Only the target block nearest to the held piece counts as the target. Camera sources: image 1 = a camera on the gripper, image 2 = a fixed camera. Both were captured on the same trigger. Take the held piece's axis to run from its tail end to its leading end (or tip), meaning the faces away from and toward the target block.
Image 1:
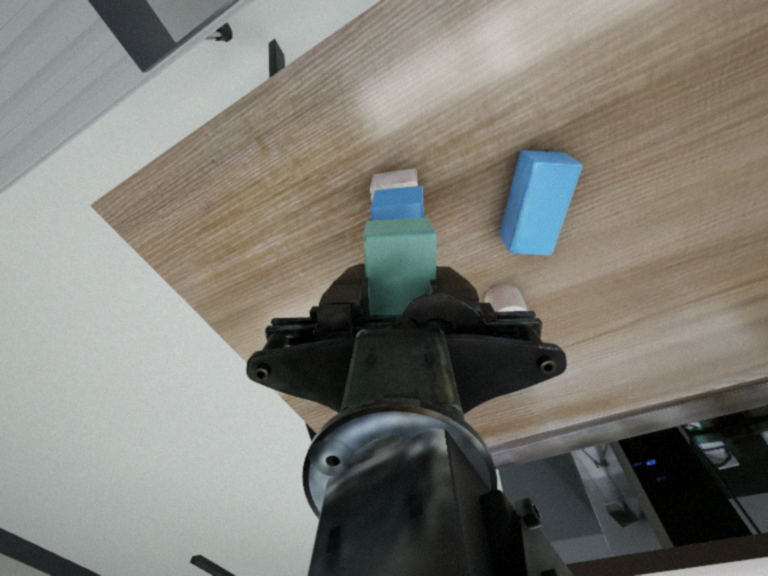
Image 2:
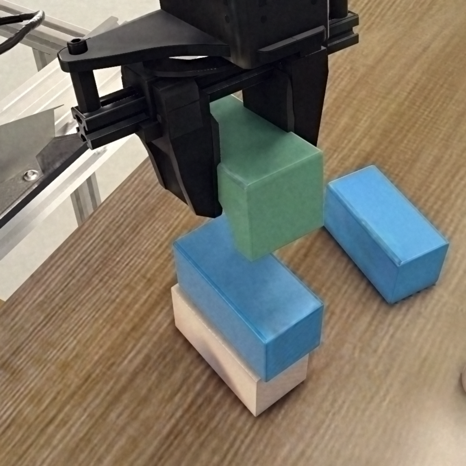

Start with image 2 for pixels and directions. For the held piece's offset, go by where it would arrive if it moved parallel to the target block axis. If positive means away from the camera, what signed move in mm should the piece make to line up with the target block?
-4 mm
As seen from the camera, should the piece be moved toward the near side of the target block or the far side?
near
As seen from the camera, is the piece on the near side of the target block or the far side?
far
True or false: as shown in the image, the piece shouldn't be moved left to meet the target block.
True
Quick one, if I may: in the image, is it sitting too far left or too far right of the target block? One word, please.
left
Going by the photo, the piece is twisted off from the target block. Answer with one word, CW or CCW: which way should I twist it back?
CCW
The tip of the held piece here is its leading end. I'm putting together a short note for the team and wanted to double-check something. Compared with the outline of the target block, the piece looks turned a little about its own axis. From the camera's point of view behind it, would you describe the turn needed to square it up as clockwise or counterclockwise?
Counterclockwise
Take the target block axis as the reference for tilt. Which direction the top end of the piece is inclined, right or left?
It is inclined to the left.
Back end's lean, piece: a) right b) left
b
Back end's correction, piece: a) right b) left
a
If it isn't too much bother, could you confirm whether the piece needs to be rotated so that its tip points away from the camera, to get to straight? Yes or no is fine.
Yes
